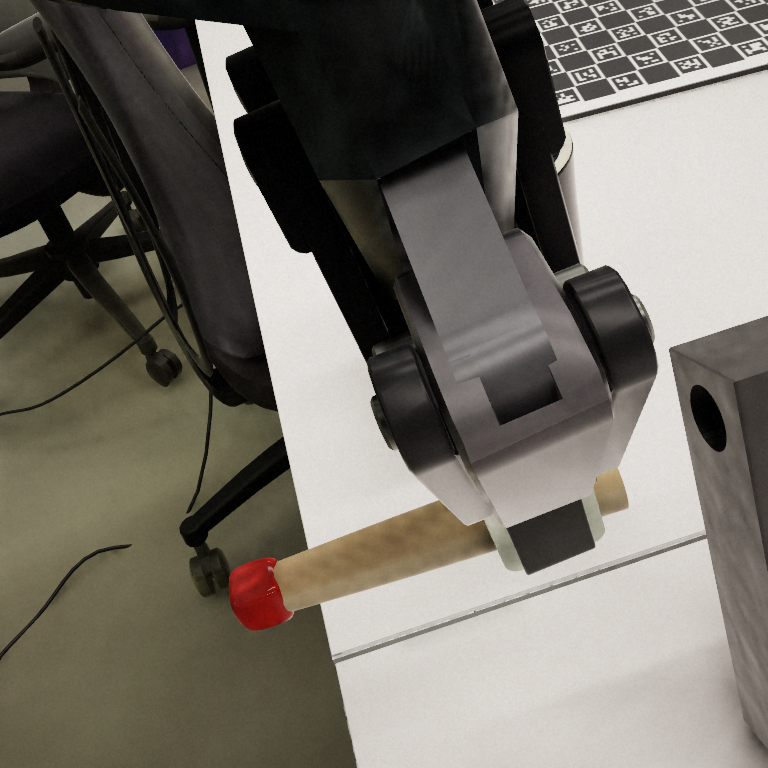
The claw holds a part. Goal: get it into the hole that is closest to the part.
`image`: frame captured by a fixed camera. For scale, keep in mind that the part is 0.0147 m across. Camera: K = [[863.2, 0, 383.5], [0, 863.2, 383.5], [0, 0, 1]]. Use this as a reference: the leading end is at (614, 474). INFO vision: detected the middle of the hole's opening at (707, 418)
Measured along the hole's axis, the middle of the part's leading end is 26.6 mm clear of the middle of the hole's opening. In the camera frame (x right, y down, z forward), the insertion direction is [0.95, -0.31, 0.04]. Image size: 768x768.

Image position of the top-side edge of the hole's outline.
(694, 385)
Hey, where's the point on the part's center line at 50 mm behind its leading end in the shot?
(387, 551)
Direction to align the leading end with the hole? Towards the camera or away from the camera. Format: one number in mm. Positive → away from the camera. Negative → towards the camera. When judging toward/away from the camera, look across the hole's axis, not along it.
+10.1
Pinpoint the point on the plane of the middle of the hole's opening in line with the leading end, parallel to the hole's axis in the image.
(734, 435)
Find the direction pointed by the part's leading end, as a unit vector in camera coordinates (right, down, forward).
[0.94, -0.33, -0.07]
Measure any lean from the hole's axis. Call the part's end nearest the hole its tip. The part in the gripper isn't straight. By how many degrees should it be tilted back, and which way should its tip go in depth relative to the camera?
6.2°, tip away from the camera
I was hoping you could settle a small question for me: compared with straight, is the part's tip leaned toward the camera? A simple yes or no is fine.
Yes
